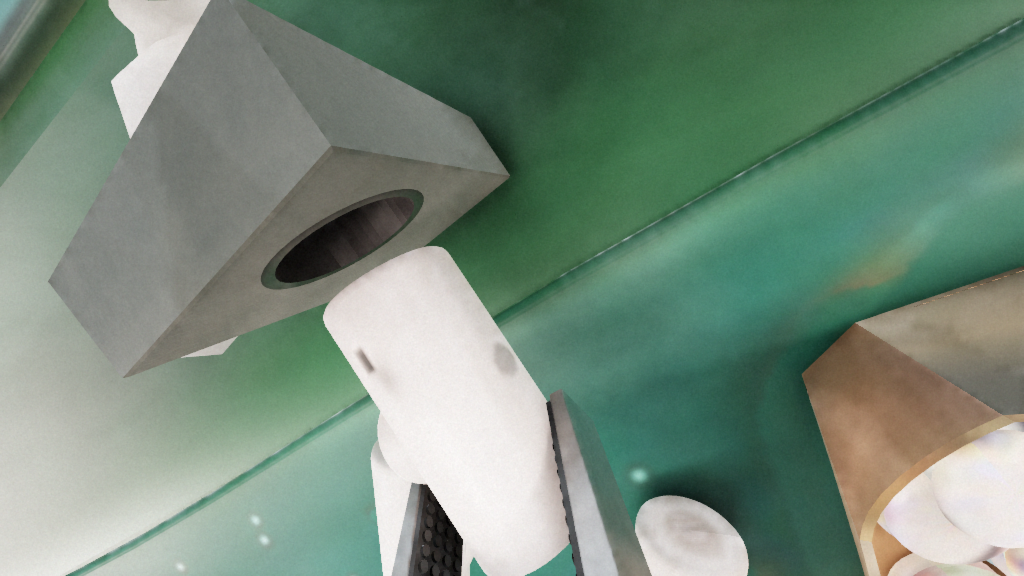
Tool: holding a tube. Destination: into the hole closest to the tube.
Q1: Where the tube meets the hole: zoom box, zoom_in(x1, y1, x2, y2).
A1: zoom_in(220, 86, 710, 576)
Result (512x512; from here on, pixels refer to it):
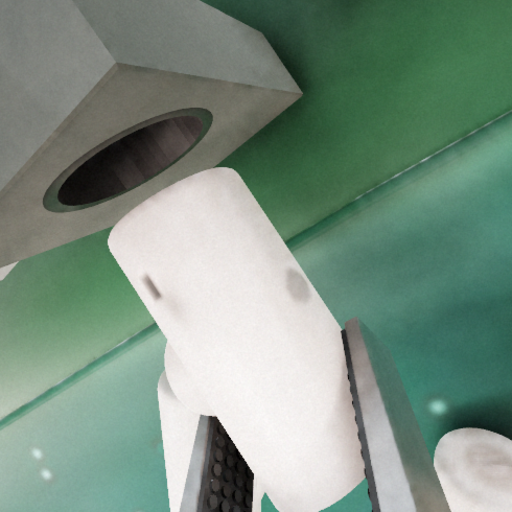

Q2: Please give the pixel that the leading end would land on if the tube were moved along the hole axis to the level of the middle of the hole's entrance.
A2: (145, 164)

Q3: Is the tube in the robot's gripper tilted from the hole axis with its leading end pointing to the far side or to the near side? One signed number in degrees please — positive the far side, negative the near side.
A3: +4

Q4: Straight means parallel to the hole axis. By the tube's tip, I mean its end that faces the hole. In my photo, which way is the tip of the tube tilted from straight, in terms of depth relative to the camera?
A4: Away from the camera

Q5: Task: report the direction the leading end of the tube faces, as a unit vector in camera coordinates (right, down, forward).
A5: [-0.56, -0.83, 0.03]

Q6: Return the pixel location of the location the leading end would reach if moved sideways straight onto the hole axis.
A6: (166, 203)

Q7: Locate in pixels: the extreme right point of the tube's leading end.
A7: (231, 169)

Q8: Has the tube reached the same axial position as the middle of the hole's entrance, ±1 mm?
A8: No

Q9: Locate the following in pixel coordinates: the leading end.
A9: (173, 203)

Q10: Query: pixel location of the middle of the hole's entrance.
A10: (137, 162)

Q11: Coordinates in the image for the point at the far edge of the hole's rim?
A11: (148, 177)

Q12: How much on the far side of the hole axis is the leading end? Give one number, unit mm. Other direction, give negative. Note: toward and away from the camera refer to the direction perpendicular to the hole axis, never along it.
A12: +7.0

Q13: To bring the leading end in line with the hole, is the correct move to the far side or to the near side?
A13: Near side

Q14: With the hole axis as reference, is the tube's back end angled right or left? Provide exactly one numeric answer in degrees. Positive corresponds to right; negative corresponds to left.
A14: -2

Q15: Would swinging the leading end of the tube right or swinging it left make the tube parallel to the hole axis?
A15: Left

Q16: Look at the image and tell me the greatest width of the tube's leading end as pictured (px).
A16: 144 px

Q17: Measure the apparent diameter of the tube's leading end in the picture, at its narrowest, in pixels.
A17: 34 px
